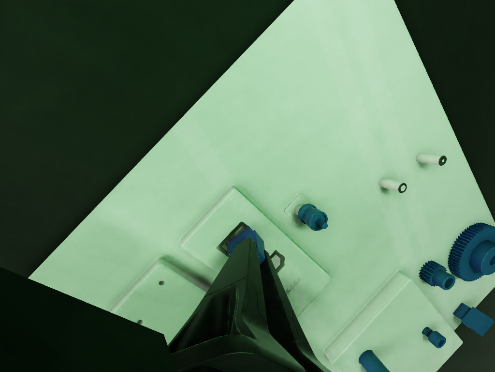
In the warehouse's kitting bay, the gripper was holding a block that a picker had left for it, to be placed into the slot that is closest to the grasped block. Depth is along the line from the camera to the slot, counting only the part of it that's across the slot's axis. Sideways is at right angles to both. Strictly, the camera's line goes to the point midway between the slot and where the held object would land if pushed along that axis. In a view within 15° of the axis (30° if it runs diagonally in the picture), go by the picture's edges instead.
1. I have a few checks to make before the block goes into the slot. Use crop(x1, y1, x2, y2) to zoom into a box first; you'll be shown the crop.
crop(190, 180, 290, 280)
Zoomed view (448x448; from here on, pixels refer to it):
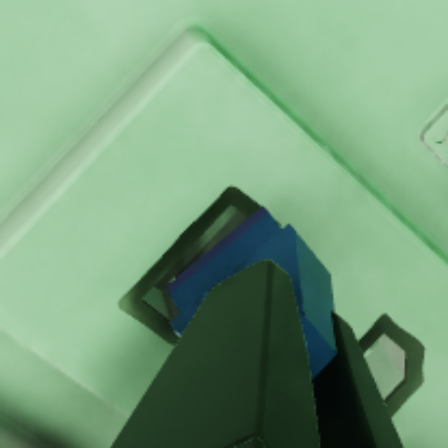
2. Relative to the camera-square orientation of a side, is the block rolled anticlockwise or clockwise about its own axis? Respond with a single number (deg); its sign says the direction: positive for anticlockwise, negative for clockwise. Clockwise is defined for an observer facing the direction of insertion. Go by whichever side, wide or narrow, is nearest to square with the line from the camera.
8.4
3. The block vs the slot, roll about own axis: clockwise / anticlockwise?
Clockwise
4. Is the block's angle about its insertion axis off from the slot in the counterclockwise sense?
No.
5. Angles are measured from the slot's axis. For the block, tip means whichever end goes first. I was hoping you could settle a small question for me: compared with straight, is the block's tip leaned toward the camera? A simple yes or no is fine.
Yes
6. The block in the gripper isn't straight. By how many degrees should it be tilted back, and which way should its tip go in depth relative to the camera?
3.7°, tip away from the camera
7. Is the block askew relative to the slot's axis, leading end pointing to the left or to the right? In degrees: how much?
Left, 1.4 degrees
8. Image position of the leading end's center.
(227, 259)
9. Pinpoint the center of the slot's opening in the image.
(203, 266)
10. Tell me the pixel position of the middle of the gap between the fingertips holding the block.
(268, 300)
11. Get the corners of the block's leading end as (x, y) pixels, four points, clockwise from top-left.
(165, 286), (263, 204), (287, 233), (191, 313)
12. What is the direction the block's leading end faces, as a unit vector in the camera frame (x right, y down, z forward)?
[-0.33, -0.30, 0.90]
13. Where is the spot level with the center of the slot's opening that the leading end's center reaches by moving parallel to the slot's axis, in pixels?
(223, 253)
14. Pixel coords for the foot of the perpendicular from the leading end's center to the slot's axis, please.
(206, 271)
